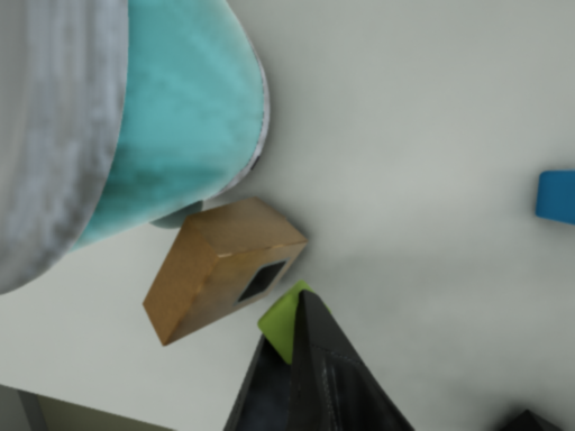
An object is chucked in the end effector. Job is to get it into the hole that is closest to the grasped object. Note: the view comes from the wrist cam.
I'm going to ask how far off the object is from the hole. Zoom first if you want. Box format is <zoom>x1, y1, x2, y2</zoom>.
<zoom>210, 200, 330, 320</zoom>
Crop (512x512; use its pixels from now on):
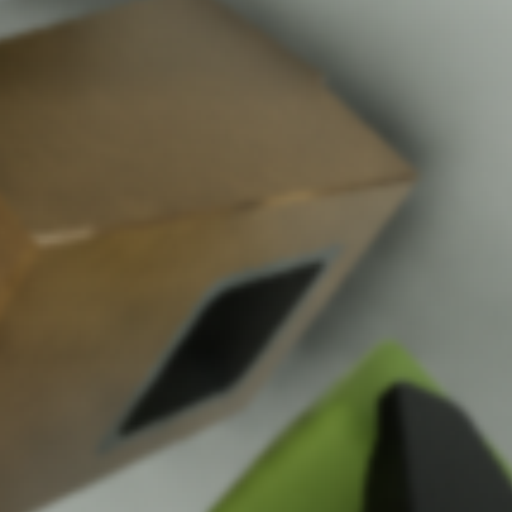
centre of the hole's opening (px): (227, 344)
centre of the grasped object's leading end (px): (297, 422)
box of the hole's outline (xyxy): [110, 257, 331, 442]
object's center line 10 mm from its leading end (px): (350, 484)
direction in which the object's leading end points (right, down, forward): [-0.67, -0.71, 0.20]
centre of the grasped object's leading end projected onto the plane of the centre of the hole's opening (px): (223, 334)

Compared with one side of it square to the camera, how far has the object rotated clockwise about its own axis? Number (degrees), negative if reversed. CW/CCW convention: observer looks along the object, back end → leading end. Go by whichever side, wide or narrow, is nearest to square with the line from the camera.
-31.0

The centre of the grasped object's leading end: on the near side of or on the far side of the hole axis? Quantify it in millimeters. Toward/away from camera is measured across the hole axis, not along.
Hard to tell from this view: probably between 9 mm to the near side and 1 mm to the far side. A closer look or another angle would help.

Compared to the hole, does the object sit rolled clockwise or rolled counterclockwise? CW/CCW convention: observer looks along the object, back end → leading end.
clockwise

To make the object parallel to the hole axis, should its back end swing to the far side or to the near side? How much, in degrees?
near side, 13.6°

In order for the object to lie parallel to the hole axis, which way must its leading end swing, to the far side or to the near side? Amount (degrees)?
far side, 13.6°
